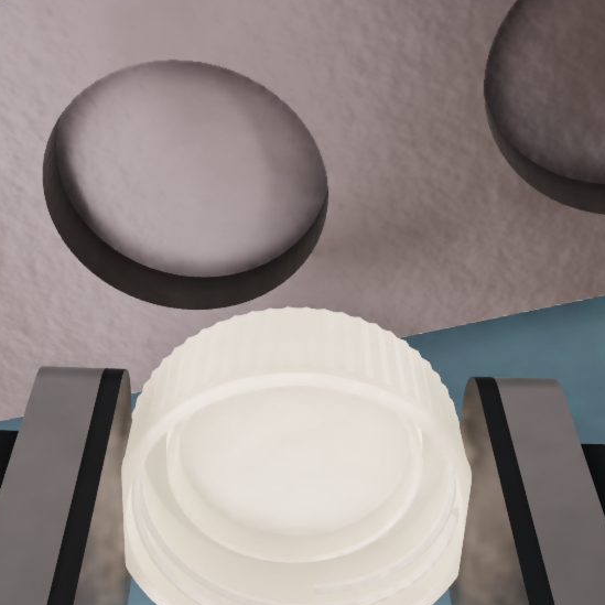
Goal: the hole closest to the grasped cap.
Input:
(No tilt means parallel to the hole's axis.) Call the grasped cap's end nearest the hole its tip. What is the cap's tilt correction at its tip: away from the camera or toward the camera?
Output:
The tip needs 4° toward the camera.
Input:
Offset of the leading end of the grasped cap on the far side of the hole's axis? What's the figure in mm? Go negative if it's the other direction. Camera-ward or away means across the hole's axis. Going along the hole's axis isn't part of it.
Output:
6
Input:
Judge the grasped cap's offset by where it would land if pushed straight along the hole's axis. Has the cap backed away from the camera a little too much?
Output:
Yes
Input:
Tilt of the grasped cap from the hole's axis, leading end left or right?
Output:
left
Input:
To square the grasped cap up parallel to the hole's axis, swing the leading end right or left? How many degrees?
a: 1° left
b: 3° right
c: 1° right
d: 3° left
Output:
b
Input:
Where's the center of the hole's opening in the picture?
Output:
[184, 192]
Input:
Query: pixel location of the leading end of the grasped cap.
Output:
[294, 440]
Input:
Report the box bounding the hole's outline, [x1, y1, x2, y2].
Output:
[42, 60, 327, 309]
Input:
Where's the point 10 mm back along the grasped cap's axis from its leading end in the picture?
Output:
[294, 516]
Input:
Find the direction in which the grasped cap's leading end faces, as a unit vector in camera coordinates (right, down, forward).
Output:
[0.00, -0.51, 0.86]
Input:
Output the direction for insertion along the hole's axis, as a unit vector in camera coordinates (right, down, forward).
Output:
[0.06, -0.55, 0.83]
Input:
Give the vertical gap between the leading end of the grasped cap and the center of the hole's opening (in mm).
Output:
29
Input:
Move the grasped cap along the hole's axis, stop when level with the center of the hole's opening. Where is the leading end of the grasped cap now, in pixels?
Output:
[309, 263]
